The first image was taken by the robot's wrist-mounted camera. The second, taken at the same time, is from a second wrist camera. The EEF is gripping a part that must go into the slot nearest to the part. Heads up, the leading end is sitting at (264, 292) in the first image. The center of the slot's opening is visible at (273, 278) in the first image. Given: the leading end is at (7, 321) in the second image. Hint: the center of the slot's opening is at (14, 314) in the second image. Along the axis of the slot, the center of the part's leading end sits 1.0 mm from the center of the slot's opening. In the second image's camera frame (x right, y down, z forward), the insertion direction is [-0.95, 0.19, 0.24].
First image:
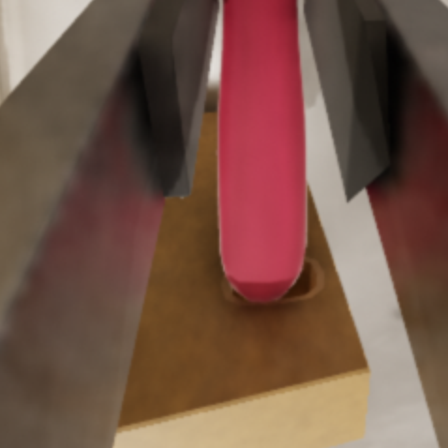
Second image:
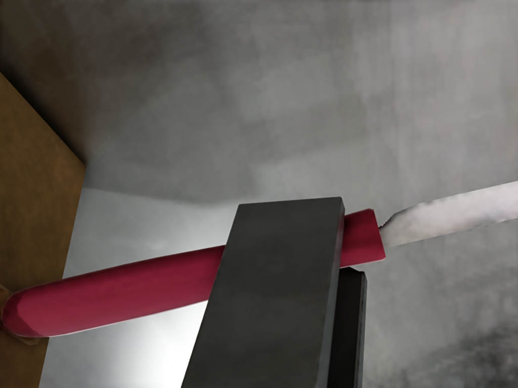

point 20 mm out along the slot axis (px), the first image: (273, 216)
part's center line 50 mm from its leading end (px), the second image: (181, 281)
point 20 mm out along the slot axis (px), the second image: (78, 304)
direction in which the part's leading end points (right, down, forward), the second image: [-0.95, 0.24, 0.19]
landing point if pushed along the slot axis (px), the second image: (4, 321)
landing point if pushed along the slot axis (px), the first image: (264, 295)

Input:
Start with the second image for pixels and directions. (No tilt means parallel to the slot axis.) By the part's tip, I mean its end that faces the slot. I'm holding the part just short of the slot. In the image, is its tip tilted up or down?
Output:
Down

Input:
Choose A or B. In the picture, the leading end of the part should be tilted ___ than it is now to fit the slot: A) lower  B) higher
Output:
B

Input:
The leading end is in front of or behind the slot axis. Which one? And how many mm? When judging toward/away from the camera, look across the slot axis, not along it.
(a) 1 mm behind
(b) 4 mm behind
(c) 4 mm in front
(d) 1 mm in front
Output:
c

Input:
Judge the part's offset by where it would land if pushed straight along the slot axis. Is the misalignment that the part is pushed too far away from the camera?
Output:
No

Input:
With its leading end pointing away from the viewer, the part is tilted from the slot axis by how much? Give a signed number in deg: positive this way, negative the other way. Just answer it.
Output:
-3

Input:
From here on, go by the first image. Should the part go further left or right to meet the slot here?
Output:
right
